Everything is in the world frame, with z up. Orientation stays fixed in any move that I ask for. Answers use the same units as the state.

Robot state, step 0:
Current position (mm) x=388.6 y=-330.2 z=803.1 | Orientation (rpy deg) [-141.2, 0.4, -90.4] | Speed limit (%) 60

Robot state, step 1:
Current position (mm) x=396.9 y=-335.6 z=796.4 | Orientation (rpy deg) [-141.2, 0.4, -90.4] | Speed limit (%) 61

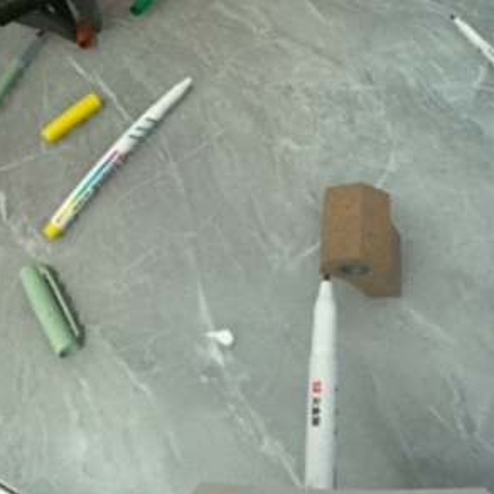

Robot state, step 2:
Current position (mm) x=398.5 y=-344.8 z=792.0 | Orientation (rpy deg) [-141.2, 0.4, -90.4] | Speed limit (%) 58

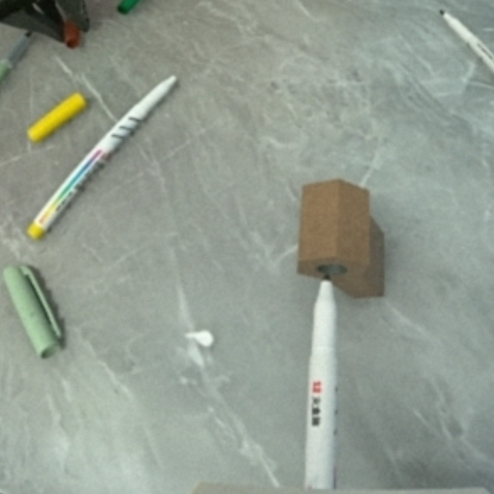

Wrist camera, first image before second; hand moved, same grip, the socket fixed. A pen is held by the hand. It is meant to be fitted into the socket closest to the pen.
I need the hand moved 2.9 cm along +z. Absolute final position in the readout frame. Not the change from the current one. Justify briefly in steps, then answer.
Now at x=398.5 y=-344.8 z=792.0
Move by x=0.0 y=0.0 z=29.0
x: 398.5 + 0.0 = 398.5
y: -344.8 + 0.0 = -344.8
z: 792.0 + 29.0 = 821.0
=> x=398.5 y=-344.8 z=821.0
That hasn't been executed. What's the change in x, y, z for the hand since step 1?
x=1.6 y=-9.2 z=-4.4
